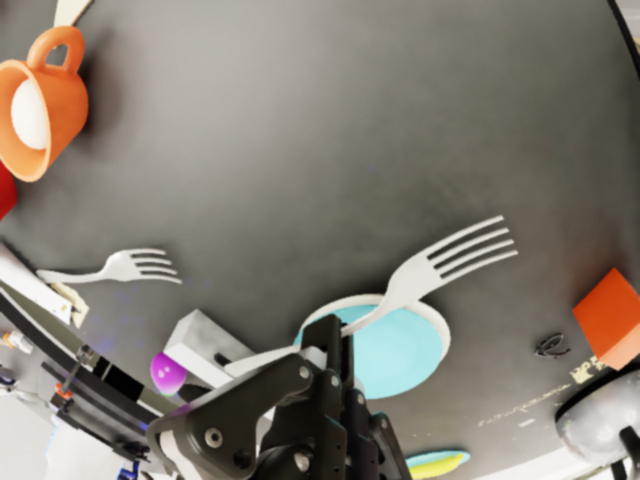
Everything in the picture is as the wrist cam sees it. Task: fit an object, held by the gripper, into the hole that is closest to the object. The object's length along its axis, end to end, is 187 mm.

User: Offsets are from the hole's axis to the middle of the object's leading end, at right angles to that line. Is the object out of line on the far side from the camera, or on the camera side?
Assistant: On the camera side, 2.8 mm.
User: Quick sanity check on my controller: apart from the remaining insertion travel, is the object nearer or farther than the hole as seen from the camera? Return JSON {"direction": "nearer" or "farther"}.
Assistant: {"direction": "nearer"}
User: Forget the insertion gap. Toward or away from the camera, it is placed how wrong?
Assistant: Too much toward the camera
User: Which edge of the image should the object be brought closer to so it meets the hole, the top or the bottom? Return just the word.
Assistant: top
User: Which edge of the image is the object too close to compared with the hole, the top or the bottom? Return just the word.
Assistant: bottom
